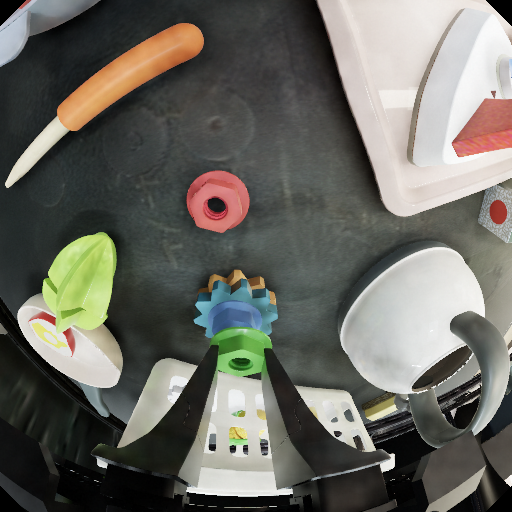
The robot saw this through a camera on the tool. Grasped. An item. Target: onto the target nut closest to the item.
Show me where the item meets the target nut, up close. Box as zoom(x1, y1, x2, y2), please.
zoom(150, 270, 270, 390)
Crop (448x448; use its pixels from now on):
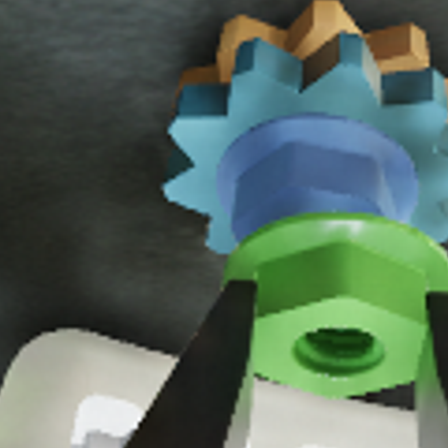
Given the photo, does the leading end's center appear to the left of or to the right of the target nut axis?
Right
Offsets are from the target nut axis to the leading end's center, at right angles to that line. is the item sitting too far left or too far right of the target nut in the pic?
too far right
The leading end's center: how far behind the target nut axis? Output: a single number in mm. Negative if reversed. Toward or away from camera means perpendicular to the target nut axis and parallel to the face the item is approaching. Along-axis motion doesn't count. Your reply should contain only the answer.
-2.9
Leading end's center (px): [339, 284]
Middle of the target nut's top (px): [314, 242]
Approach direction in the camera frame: [-0.03, -0.52, 0.86]
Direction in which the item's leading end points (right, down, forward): [-0.04, -0.52, 0.85]
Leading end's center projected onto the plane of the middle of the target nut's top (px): [340, 231]
